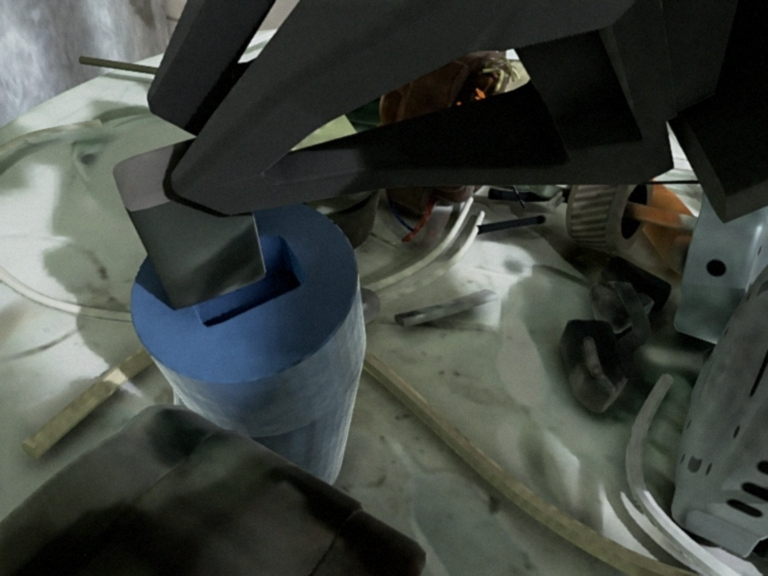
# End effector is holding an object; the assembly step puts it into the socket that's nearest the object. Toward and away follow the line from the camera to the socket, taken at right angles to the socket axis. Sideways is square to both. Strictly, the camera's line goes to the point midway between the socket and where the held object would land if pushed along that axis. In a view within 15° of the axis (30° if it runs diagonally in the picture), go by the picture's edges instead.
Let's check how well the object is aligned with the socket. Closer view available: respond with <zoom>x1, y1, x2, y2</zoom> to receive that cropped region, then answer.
<zoom>20, 40, 370, 390</zoom>
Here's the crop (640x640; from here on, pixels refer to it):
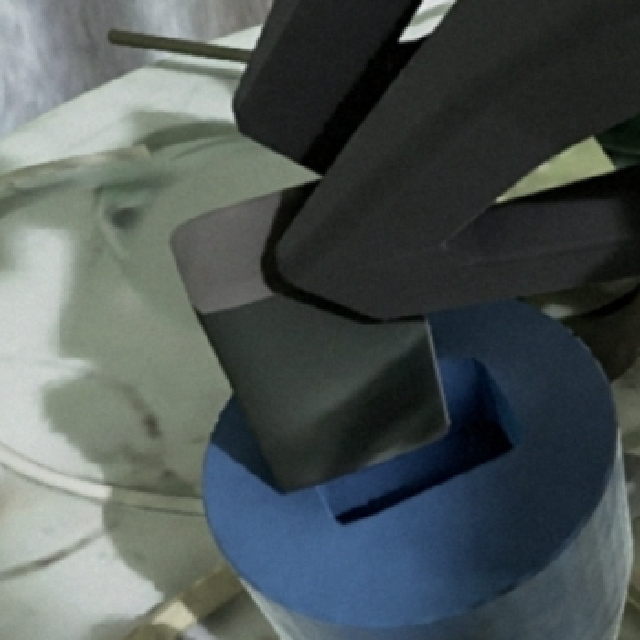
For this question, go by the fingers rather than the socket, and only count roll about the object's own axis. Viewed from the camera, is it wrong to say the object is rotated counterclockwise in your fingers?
No
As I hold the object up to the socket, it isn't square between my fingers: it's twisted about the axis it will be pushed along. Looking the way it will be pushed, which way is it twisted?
Counterclockwise
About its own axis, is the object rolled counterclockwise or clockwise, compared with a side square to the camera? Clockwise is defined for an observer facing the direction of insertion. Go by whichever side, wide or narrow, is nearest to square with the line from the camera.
counterclockwise
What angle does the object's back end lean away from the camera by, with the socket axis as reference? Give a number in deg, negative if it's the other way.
-4
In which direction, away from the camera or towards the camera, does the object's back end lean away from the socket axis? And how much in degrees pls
4 deg towards
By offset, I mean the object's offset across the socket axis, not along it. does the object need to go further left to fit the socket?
no
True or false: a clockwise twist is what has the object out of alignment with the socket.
True
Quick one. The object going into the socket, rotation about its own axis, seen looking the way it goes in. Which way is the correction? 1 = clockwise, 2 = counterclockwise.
2
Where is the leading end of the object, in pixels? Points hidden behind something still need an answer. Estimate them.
(356, 431)
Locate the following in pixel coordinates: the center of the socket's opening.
(410, 437)
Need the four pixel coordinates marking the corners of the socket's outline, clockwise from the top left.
(290, 433), (476, 351), (532, 440), (336, 532)
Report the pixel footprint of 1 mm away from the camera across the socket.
6.1
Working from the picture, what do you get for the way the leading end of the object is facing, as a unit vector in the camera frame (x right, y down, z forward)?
[-0.04, 0.53, 0.84]
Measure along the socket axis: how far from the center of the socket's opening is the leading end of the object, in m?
0.0019 m
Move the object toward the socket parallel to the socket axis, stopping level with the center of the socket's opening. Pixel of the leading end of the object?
(360, 440)
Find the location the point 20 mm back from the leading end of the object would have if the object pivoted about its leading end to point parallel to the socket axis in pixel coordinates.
(309, 326)
